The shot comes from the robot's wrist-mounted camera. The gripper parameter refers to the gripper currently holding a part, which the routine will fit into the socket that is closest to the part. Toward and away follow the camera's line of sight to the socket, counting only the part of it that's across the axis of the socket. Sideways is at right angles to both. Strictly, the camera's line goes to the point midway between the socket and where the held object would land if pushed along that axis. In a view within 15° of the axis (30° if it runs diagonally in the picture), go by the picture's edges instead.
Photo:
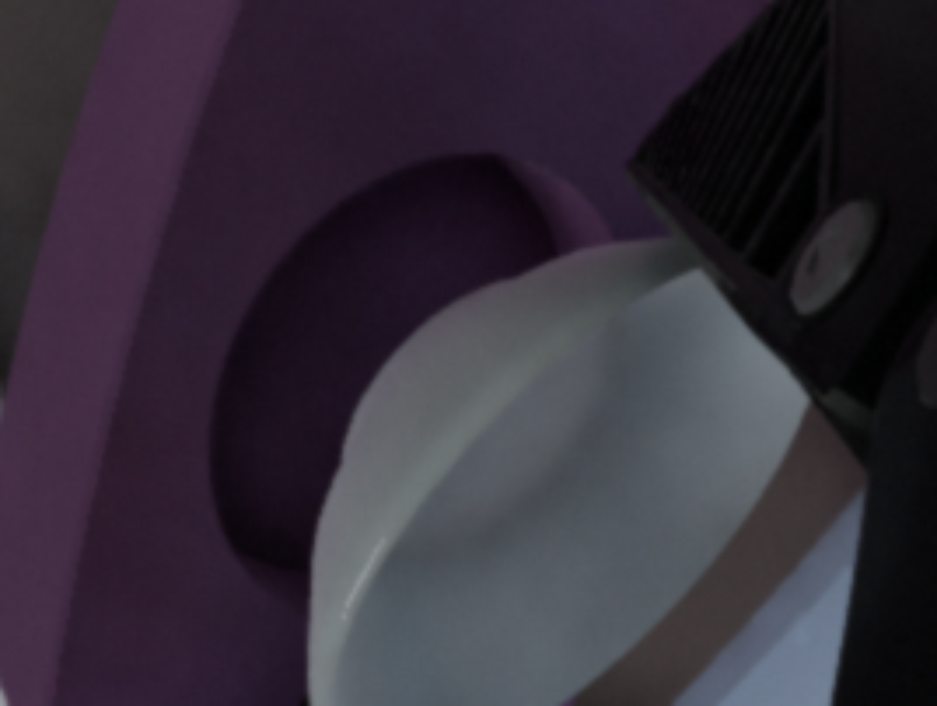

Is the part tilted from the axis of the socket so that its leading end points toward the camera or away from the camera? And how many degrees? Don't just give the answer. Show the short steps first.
Leading end at (469, 409)
20 mm back along its center line: (585, 518)
If it were straight, that would be at (585, 483)
The difference has a component of 24.4 px away from the camera
At about 5.7 px/mm, that's 24.4 / 5.7 = 4.3 mm
Its tail end leans asin(4.3 / 20) = 12° that way, so its leading end points toward the camera
Answer: 12 degrees toward
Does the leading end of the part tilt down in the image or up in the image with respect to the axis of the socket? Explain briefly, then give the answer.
Leading end at (469, 409)
20 mm back along its center line: (585, 518)
If it were straight, that would be at (585, 483)
The difference has a component of 29.4 px down in the image
At about 9.57 px/mm, that's 29.4 / 9.57 = 3.1 mm
Its tail end leans asin(3.1 / 20) = 9° that way, so its leading end points up in the image
Answer: up
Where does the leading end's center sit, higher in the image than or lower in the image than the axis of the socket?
higher
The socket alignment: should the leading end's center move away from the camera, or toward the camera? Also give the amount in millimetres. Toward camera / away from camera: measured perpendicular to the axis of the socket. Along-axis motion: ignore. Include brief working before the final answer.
Leading end at (469, 409), socket at (447, 408)
Gap along the axis ≈ 6.0 mm
Pushed straight in, it lands at (440, 390)
Its miss has a component of 16.1 px toward the camera
Scale that way ≈ 6.0 px/mm
Offset = 16.1 / 6.0 = 2.7 mm
Answer: 2.7 mm away
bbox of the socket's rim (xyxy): [209, 153, 630, 626]
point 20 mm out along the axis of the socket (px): (554, 478)
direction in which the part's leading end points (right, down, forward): [-0.65, -0.56, 0.51]
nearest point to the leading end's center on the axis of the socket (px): (477, 427)
